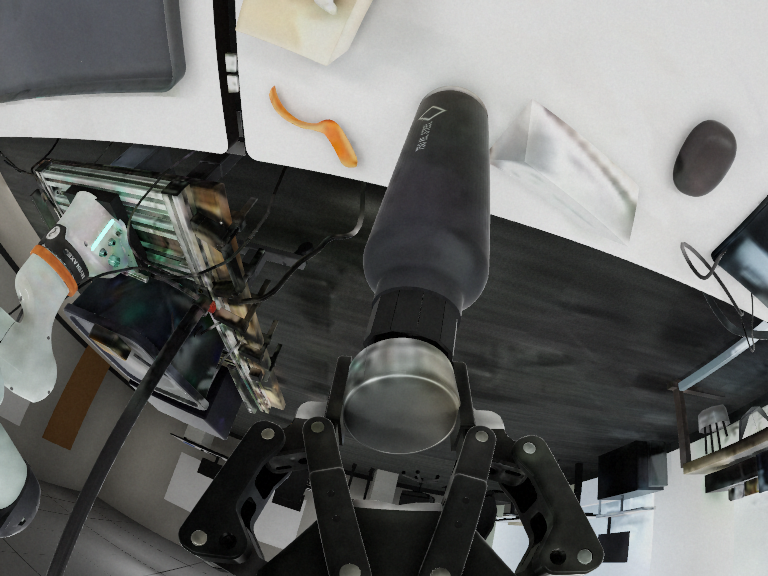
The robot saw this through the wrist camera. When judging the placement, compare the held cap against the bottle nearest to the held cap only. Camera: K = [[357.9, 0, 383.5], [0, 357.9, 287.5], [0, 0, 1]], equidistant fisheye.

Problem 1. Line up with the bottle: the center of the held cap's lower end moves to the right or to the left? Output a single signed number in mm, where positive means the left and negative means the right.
-0.4
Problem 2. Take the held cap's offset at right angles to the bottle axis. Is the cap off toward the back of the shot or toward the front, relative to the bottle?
Toward the back
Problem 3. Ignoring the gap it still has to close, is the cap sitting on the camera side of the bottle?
No
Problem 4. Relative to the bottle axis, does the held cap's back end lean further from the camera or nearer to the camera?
nearer
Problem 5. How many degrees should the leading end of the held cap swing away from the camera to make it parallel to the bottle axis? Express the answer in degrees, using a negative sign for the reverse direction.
-28
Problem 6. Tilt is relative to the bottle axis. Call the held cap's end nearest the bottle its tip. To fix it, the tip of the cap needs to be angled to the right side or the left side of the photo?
It needs to be angled to the right side.
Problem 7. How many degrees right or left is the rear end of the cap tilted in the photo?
9° right.
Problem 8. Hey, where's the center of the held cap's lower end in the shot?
[400, 382]
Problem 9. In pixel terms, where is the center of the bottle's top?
[407, 354]
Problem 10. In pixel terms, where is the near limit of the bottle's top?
[412, 331]
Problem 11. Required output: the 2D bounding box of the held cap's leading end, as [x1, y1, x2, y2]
[346, 337, 454, 420]
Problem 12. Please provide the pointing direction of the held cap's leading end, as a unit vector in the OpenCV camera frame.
[0.02, -0.41, 0.91]
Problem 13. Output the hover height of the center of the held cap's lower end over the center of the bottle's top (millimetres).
14.0 mm
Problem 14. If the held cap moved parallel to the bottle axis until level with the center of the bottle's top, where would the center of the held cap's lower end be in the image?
[406, 356]
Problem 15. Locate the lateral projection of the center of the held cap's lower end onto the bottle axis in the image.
[401, 381]
